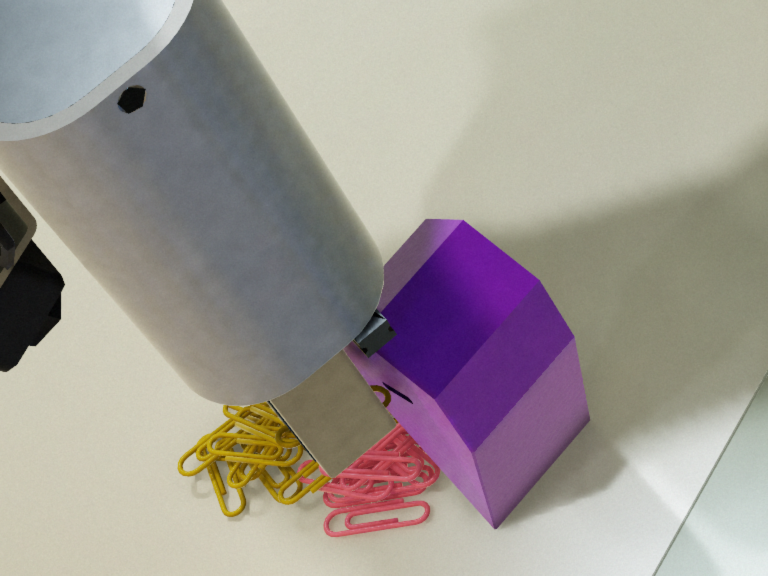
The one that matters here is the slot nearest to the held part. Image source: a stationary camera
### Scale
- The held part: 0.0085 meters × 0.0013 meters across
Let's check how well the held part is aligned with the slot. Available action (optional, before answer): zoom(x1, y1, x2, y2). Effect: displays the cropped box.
zoom(340, 330, 440, 430)
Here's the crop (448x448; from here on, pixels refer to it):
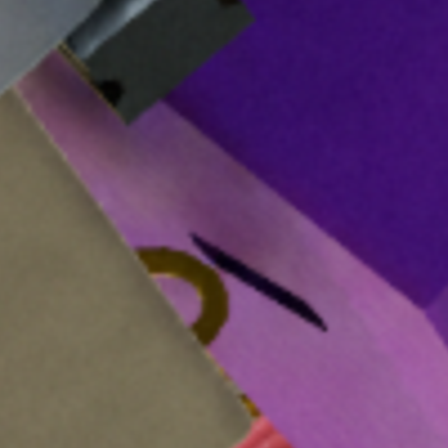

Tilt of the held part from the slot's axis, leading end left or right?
Right

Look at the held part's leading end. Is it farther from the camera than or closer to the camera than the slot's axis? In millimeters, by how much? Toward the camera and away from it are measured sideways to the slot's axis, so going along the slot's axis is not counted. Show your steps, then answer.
Leading end at [219, 274], slot at [258, 282]
Gap along the axis ≈ 1.3 mm
Pushed straight in, it lands at [234, 256]
Its miss has a component of 4.0 px closer to the camera
Scale that way ≈ 4.01 px/mm
Offset = 4.0 / 4.01 = 1.0 mm
So: 1.0 mm closer

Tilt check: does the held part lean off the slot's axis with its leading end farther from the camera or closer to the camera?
Farther

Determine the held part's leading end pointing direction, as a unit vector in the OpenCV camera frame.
[0.85, -0.40, 0.33]

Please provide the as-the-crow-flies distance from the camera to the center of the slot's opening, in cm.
69.3 cm

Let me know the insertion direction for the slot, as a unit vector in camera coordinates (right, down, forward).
[0.65, -0.73, 0.23]
